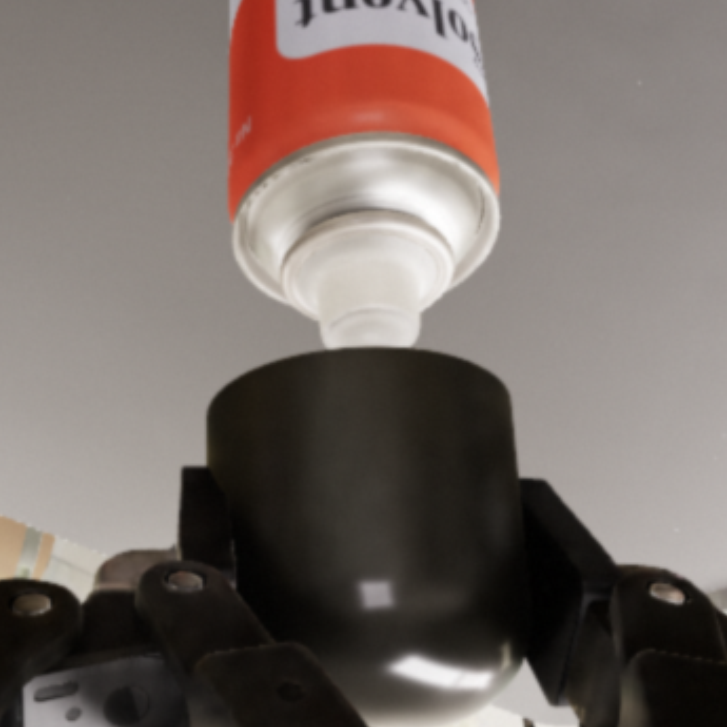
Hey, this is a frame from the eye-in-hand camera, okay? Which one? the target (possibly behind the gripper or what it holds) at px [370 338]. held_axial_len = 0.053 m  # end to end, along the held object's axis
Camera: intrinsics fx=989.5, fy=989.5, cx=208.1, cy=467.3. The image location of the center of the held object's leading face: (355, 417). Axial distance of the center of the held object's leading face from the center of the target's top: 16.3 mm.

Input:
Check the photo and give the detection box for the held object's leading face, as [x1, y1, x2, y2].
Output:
[206, 345, 510, 471]
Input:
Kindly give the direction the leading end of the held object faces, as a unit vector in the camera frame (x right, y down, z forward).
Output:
[0.01, -0.93, 0.37]
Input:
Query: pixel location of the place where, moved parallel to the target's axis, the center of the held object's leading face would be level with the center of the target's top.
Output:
(351, 338)
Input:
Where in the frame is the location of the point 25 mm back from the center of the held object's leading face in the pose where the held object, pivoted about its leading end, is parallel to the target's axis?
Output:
(363, 550)
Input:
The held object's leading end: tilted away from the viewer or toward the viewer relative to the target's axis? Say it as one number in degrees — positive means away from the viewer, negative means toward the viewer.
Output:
-5
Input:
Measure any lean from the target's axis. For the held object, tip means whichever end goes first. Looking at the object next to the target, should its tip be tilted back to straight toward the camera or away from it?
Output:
Its tip should be tilted back away from the camera.
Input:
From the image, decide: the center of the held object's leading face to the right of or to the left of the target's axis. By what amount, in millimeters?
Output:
Left, 3.5 mm
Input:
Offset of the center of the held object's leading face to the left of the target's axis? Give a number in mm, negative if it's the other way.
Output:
3.5
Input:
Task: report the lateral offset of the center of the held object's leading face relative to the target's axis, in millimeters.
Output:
3.5 mm
